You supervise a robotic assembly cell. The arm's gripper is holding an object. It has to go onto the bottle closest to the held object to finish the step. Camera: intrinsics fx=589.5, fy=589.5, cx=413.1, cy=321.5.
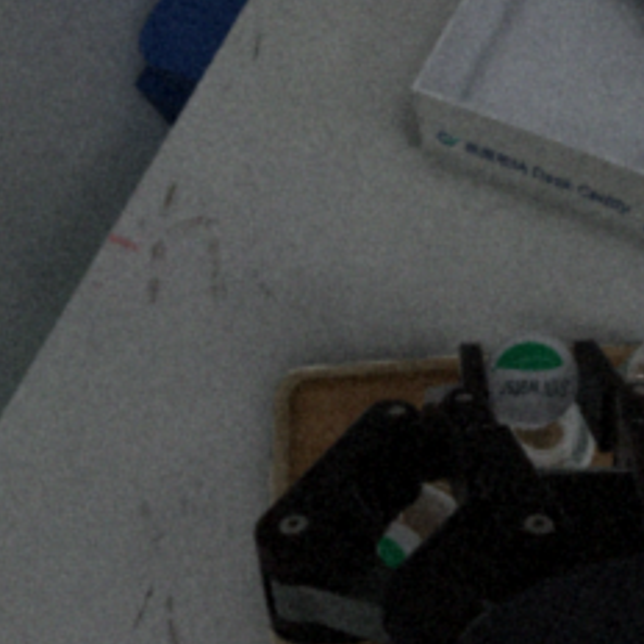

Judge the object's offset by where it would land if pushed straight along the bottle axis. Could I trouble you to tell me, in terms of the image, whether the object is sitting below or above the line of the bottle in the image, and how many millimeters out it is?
Above, 12.1 mm
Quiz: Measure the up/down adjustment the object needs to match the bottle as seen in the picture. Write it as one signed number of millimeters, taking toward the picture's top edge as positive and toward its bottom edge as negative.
-12.1 mm
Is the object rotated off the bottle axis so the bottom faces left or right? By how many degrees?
left, 4°
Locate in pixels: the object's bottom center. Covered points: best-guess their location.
[526, 382]
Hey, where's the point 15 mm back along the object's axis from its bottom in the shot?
[531, 376]
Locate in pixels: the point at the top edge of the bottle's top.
[539, 385]
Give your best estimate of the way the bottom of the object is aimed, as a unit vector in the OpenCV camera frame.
[0.06, 0.23, 0.97]
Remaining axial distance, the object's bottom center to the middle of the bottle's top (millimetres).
Hard to tell from nearly end-on: about 0 to 20 mm. A side view would settle it.
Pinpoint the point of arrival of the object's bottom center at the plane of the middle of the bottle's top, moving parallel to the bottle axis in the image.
[524, 387]
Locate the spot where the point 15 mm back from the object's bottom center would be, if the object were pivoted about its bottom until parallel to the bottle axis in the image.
[528, 375]
